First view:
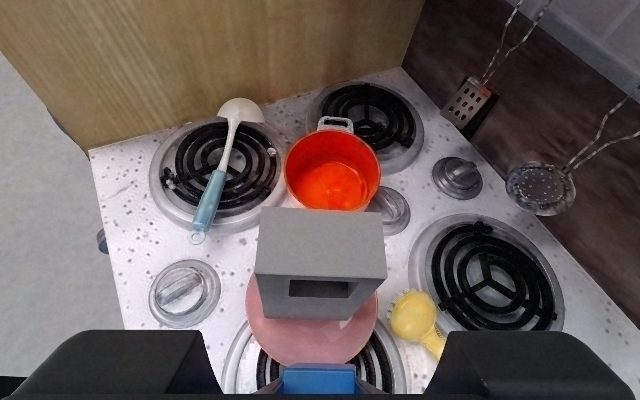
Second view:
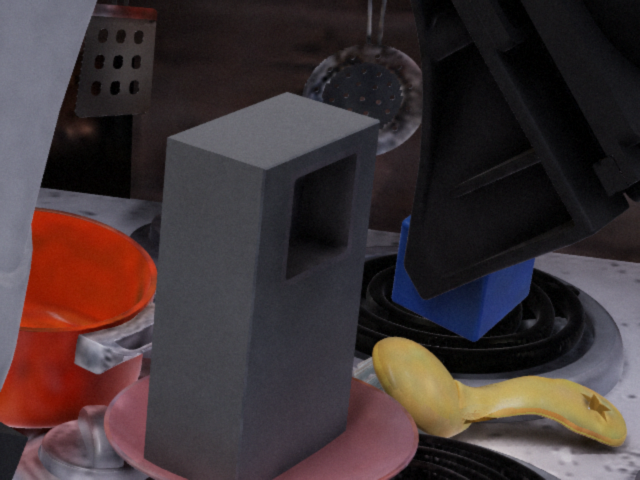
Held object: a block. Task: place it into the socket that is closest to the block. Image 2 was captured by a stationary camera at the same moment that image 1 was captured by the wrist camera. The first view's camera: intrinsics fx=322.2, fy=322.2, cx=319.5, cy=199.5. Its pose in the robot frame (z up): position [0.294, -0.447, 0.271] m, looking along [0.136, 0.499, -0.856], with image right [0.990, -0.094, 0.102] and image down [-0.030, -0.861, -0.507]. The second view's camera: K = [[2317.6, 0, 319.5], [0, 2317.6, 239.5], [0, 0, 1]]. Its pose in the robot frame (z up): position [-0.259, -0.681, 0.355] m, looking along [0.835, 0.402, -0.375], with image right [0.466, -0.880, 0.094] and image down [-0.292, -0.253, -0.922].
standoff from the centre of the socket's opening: 35 mm
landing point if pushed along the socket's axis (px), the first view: (322, 287)
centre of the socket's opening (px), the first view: (321, 289)
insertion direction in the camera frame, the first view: [0.01, -0.86, 0.51]
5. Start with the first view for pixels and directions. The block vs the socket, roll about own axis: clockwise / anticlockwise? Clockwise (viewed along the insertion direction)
anticlockwise
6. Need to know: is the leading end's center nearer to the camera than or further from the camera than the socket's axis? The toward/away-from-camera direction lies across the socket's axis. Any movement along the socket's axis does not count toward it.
nearer
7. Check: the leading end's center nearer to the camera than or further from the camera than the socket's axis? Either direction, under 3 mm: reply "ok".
nearer
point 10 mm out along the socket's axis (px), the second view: (349, 225)
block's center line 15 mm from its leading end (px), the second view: (467, 259)
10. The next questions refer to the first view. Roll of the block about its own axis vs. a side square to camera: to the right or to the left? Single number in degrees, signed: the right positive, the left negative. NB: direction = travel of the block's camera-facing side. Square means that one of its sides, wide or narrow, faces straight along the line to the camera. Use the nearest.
-6
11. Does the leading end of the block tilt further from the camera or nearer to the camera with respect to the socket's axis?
nearer
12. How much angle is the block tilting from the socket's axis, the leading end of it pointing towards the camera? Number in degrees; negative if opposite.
8
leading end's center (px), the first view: (321, 365)
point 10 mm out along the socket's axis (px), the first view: (321, 309)
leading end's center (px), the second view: (423, 238)
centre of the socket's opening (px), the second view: (321, 216)
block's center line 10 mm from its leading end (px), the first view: (321, 391)
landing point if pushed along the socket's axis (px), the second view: (322, 204)
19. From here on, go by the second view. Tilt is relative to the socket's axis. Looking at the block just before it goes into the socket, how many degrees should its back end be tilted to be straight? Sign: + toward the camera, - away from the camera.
+4°
